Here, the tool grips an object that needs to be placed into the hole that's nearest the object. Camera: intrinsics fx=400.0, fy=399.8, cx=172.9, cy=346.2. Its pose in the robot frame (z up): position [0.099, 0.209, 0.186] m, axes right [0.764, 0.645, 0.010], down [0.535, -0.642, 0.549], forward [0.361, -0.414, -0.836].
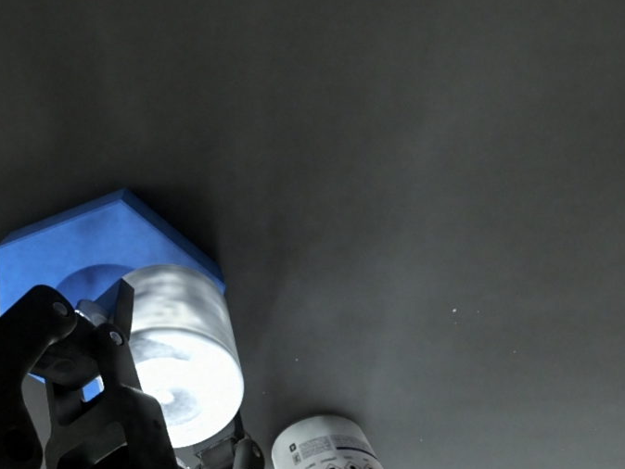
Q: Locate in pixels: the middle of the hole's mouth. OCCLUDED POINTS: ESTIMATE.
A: [107, 325]
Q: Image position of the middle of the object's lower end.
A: [159, 322]
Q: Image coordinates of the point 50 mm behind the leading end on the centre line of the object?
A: [158, 397]
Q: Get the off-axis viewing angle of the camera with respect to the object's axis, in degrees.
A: 33°
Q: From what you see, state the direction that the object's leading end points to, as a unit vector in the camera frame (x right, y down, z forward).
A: [-0.01, -0.59, 0.80]
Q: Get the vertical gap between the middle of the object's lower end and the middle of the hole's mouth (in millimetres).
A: 2 mm
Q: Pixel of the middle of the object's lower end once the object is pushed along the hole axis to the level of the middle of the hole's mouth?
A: [159, 320]
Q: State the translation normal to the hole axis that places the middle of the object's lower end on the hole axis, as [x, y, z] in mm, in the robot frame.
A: [-17.2, -17.8, 0.0]
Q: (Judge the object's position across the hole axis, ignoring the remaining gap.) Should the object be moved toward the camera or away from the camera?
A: away from the camera
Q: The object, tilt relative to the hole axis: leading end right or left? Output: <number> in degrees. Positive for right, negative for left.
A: -1
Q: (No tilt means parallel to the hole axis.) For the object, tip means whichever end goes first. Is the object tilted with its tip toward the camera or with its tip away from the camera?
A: It's tilted 3° with its tip toward the camera.
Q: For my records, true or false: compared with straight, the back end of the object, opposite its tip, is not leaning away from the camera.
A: False
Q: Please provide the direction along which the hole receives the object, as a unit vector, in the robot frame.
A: [0.00, 0.00, -1.00]
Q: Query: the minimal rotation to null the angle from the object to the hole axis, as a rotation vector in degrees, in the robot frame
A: [-2, -2, 0]
